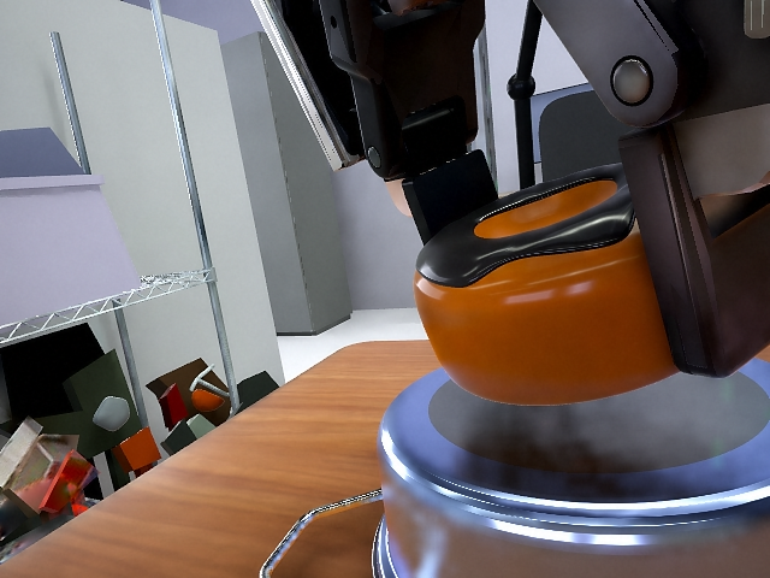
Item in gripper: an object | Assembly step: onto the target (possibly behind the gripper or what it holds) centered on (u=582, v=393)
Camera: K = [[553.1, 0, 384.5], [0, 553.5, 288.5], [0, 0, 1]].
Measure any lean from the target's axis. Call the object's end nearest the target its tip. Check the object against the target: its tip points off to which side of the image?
Right
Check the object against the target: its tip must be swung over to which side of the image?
Left
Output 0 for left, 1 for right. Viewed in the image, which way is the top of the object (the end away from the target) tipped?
0
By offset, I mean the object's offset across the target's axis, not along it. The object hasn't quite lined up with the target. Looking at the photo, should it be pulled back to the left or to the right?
It should be pulled back to the left.
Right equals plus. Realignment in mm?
-1.1 mm
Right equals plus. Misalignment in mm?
1.1 mm
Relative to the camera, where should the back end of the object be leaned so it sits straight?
Away from the camera
